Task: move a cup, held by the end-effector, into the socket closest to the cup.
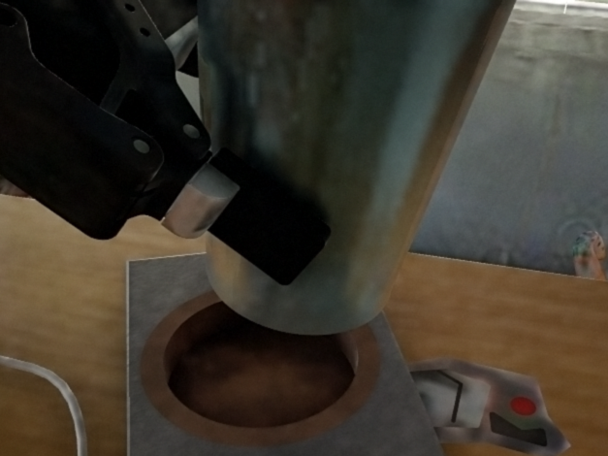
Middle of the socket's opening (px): [261, 354]
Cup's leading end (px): [299, 271]
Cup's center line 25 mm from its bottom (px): [310, 211]
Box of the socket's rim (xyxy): [162, 294, 357, 427]
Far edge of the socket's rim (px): [261, 293]
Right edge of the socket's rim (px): [359, 351]
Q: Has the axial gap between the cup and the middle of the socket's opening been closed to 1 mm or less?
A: No
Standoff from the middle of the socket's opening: 23.1 mm
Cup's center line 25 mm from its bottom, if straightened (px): [299, 209]
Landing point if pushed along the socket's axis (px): [299, 323]
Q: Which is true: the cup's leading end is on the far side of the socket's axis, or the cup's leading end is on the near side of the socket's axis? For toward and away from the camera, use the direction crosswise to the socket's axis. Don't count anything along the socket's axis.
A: Far side
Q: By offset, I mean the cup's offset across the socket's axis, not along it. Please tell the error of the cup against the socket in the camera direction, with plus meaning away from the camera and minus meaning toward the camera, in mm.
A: +16.1 mm
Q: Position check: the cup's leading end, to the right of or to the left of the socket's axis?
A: Right
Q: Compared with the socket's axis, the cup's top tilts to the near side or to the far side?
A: Near side
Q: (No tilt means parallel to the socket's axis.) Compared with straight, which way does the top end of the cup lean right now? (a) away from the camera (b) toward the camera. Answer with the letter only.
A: b
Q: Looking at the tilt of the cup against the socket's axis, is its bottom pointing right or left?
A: Left
